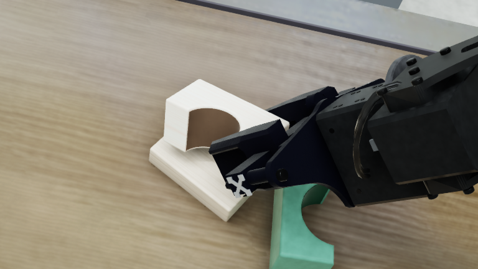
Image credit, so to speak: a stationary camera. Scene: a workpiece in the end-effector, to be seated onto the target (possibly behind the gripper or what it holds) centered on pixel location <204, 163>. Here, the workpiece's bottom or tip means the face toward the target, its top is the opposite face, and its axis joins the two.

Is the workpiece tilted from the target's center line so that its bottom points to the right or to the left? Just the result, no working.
Right

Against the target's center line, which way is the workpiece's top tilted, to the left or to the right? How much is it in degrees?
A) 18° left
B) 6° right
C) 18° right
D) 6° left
D

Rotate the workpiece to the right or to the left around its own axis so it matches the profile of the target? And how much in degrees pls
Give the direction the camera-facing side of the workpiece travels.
0°

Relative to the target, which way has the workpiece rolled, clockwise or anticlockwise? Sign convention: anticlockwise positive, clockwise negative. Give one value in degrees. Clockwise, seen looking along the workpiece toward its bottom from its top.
0

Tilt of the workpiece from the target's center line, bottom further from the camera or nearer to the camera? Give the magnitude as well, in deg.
18° nearer

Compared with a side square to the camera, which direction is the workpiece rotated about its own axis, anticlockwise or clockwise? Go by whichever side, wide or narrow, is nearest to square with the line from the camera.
Clockwise

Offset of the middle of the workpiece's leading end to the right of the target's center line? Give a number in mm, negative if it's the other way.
+8

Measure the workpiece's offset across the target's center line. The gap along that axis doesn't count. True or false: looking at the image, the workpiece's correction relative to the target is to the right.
False

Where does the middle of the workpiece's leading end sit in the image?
x=222, y=153

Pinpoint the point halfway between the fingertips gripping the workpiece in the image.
x=239, y=151

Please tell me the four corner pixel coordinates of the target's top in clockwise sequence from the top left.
x=148, y=148, x=181, y=118, x=260, y=178, x=229, y=212

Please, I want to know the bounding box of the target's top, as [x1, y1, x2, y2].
[148, 118, 260, 212]

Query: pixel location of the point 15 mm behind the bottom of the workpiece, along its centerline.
x=225, y=131

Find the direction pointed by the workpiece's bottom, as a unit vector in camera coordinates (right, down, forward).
[-0.12, 0.80, 0.59]

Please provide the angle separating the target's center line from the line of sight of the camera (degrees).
32

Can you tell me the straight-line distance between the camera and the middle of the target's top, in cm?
37.0 cm

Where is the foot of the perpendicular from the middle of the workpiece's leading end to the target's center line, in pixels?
x=207, y=151

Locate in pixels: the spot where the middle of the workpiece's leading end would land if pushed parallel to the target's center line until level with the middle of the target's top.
x=219, y=165

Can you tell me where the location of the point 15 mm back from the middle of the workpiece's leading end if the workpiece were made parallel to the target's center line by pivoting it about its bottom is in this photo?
x=226, y=138

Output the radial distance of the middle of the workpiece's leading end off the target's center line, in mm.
8
